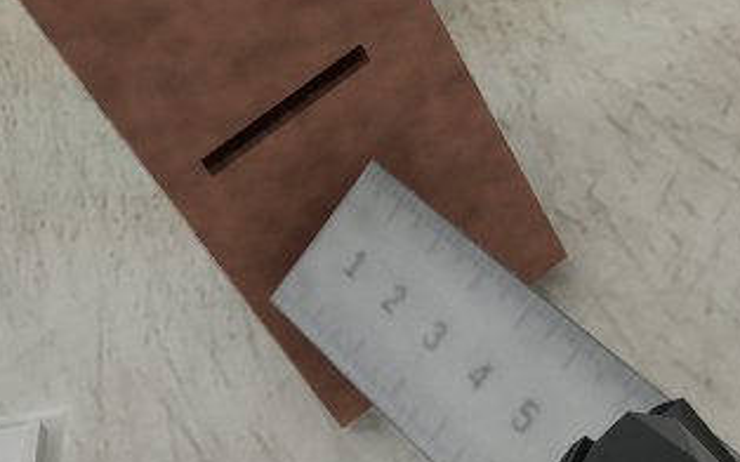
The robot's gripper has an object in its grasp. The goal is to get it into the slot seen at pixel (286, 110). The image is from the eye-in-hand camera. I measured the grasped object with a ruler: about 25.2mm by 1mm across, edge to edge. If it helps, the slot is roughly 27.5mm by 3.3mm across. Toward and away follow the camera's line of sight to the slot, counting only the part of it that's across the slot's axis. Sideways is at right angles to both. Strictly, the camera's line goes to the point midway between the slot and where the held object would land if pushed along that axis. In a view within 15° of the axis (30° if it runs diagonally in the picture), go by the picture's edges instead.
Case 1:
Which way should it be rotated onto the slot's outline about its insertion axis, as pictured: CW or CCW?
CW

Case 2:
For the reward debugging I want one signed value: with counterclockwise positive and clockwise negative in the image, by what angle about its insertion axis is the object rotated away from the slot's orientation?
19°

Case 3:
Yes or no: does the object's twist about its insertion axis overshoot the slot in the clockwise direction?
No

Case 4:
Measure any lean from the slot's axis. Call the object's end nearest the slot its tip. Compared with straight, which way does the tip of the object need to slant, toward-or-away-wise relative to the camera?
Away from the camera

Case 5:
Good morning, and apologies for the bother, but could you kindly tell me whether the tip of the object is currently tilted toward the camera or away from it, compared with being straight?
Toward

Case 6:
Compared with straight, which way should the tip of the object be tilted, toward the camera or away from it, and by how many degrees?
Away from the camera, 7°

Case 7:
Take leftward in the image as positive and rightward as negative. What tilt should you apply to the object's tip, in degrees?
-3°

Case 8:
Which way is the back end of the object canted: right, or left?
It's canted right.

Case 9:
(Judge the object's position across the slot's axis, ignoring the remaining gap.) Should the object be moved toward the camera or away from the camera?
toward the camera

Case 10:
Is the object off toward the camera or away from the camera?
away from the camera

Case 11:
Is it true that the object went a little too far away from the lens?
Yes
